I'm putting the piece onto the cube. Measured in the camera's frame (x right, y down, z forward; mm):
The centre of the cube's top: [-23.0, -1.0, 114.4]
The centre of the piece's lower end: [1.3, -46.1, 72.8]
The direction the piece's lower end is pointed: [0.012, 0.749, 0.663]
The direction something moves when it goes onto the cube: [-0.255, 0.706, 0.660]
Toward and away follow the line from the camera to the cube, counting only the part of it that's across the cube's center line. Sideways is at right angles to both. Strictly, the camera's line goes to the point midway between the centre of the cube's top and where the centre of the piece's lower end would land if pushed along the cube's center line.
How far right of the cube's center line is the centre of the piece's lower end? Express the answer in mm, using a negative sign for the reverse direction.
7.9

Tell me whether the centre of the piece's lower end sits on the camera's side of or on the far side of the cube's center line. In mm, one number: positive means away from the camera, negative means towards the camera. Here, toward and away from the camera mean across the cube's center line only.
0.5

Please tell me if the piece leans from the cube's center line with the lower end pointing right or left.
Right

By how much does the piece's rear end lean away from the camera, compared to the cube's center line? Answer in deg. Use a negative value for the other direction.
1
